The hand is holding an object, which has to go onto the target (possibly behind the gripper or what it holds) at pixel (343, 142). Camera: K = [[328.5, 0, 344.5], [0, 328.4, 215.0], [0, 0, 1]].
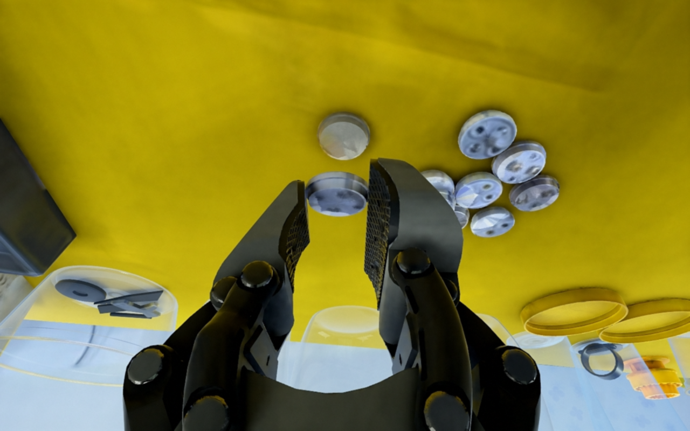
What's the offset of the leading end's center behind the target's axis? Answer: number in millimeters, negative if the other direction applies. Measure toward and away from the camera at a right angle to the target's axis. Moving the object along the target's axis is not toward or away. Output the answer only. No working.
-4.6
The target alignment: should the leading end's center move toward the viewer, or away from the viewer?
Away
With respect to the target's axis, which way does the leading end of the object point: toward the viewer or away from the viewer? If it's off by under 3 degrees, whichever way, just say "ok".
Toward
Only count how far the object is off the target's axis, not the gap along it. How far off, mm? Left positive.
1.5 mm
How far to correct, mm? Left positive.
-1.5 mm
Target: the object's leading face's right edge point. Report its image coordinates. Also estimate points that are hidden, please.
(370,190)
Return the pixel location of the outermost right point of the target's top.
(367,143)
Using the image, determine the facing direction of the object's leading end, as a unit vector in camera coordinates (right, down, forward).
[0.03, -0.89, 0.46]
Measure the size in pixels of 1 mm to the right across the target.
2.1
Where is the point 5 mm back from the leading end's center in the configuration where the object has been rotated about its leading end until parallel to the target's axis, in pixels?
(337,198)
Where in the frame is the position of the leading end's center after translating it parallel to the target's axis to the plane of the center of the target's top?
(340,134)
